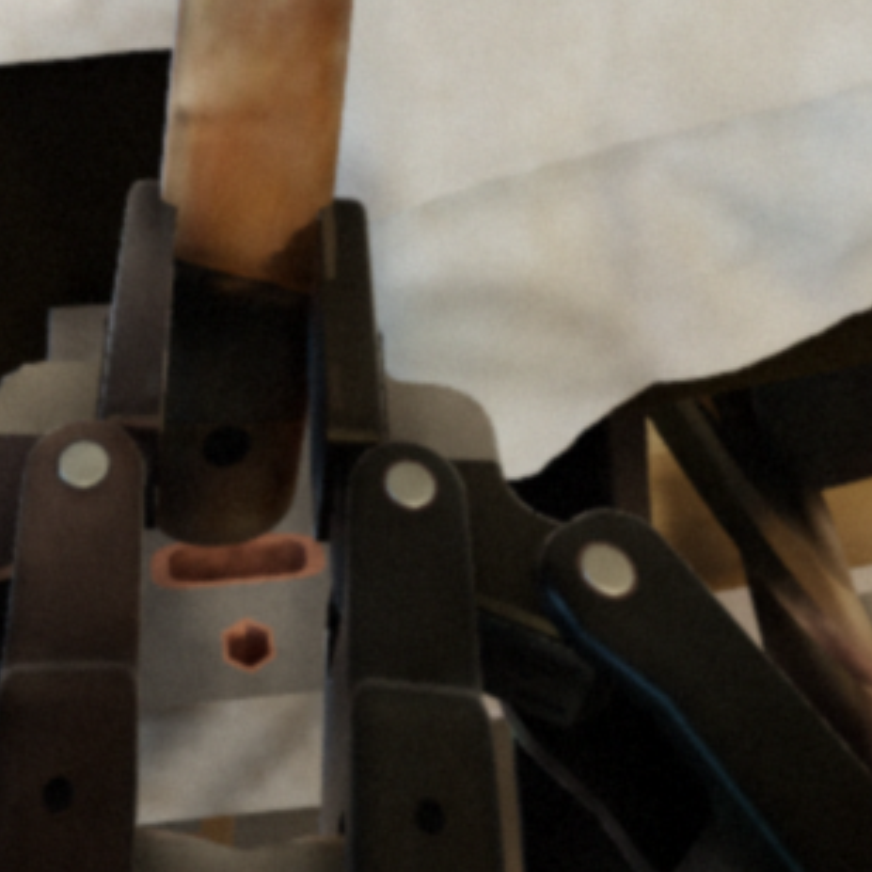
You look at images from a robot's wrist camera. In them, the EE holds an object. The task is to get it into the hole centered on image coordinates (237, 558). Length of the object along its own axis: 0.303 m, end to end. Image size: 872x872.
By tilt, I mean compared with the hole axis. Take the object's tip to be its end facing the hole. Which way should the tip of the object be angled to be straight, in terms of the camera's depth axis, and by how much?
Away from the camera, 2°
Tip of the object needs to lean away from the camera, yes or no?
Yes
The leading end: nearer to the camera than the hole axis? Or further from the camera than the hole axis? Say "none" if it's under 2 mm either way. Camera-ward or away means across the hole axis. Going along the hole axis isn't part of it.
nearer
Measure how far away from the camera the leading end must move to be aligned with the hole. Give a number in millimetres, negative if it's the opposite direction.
13.2
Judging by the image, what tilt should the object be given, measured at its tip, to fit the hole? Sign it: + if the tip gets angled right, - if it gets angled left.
3°
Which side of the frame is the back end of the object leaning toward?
Right
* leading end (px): (215, 528)
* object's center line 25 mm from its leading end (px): (226, 404)
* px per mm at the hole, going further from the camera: 5.1
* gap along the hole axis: 24.2 mm
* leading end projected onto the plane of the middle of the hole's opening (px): (214, 630)
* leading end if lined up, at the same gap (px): (239, 458)
